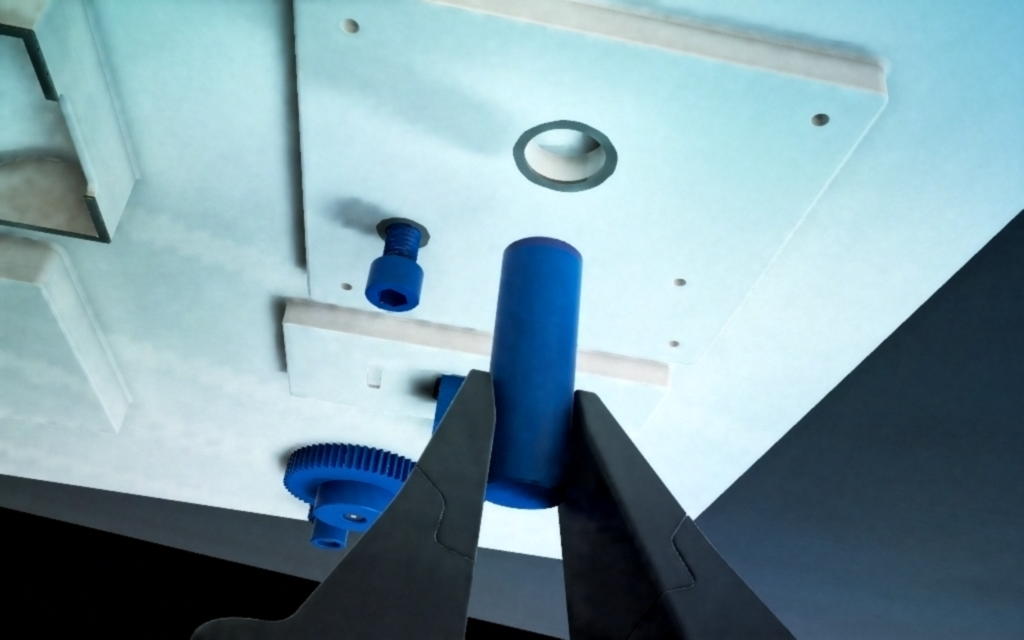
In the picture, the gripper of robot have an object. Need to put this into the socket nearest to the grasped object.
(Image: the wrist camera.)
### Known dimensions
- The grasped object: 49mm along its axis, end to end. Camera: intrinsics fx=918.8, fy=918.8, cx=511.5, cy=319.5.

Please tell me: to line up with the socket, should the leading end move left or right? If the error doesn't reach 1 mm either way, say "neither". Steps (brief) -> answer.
Leading end at (543, 257), socket at (564, 157)
Gap along the axis ≈ 23.6 mm
Pushed straight in, it lands at (552, 167)
Its miss has a component of 11.3 px left
Scale that way ≈ 4.74 px/mm
Offset = 11.3 / 4.74 = 2.4 mm
Answer: Right

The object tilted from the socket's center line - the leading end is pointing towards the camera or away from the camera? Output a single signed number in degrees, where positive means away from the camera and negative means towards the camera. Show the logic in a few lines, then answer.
Leading end at (543, 257)
30 mm back along its center line: (529, 394)
If it were straight, that would be at (529, 391)
The difference has a component of 3.2 px away from the camera
At about 2.46 px/mm, that's 3.2 / 2.46 = 1.3 mm
Its rear end leans asin(1.3 / 30) = 2° that way, so its leading end points towards the camera
Answer: -2

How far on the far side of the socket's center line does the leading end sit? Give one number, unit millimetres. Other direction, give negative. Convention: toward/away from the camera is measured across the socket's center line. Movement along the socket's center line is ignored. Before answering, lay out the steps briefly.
Leading end at (543, 257), socket at (564, 157)
Gap along the axis ≈ 23.6 mm
Pushed straight in, it lands at (552, 167)
Its miss has a component of 10.6 px away from the camera
Scale that way ≈ 3.16 px/mm
Offset = 10.6 / 3.16 = 3.4 mm
Answer: 3.4

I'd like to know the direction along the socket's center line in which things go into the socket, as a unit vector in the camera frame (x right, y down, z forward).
[0.10, -0.85, 0.52]

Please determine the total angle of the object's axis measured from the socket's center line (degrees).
3°
